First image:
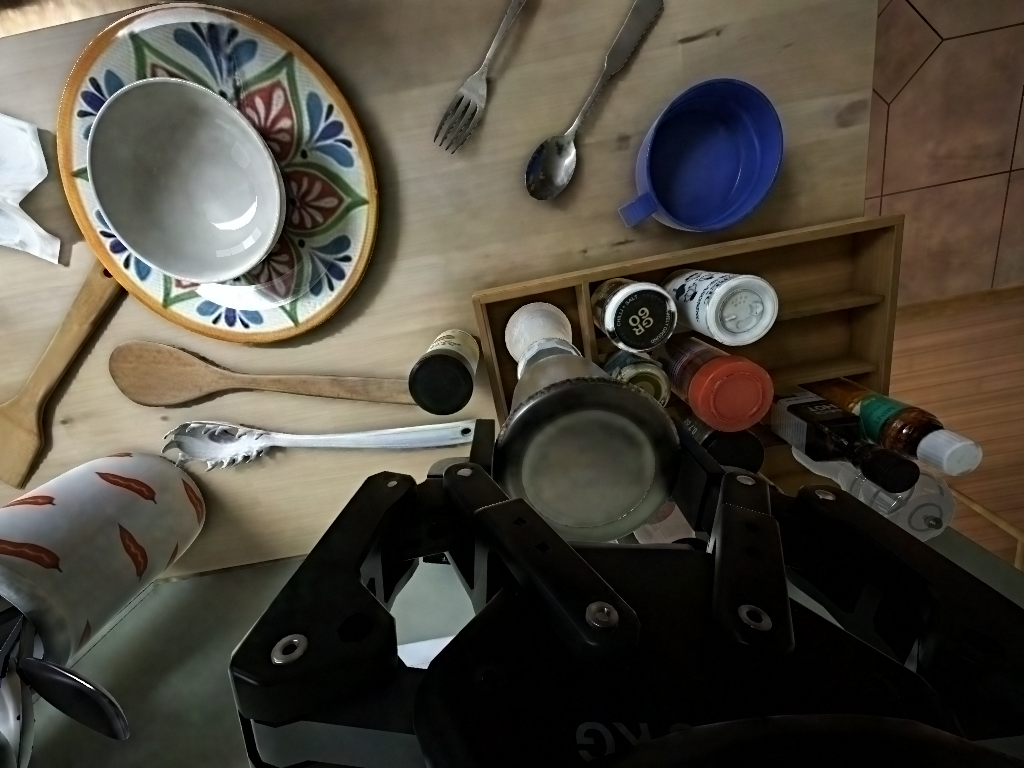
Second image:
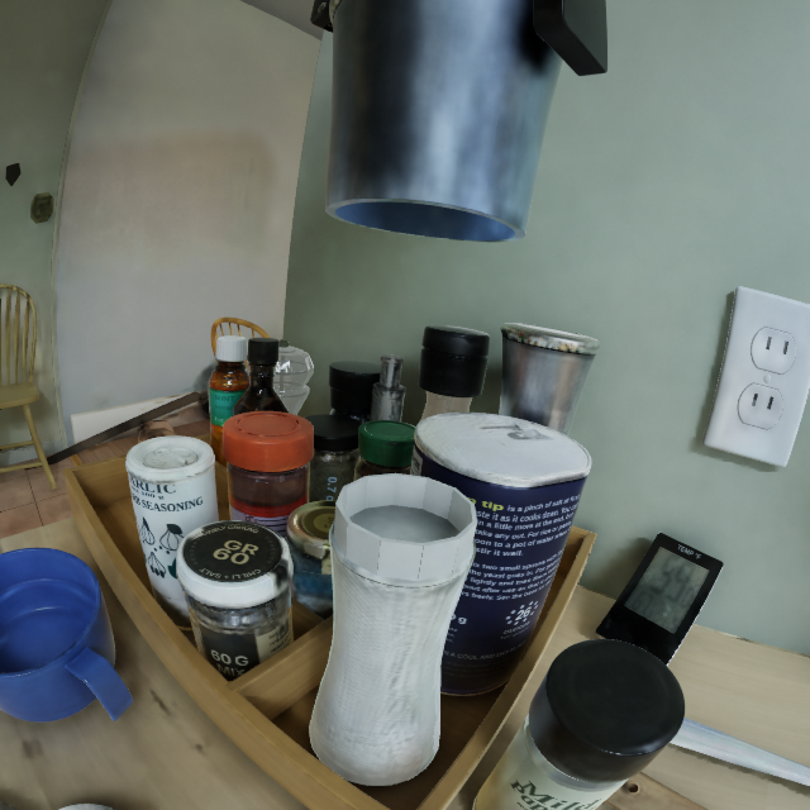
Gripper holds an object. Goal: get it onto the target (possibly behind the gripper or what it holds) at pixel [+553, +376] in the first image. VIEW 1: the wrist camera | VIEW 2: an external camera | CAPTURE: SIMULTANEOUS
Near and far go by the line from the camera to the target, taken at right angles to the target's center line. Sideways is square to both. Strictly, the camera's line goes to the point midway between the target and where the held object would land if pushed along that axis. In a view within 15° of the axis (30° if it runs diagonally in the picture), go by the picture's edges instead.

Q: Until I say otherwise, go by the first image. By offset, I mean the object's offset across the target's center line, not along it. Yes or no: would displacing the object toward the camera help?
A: No
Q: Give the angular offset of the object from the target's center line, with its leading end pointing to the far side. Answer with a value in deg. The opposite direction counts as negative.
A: -1
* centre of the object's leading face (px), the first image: [562, 402]
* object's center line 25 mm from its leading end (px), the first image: [570, 424]
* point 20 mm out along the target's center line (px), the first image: [556, 386]
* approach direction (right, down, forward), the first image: [-0.01, -0.30, 0.95]
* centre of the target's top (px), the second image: [407, 504]
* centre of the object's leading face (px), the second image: [425, 223]
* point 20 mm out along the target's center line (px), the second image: [415, 444]
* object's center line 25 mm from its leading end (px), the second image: [437, 130]
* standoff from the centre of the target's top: 80 mm
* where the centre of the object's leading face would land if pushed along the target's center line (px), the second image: [389, 521]
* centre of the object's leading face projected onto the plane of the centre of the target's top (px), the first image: [547, 360]
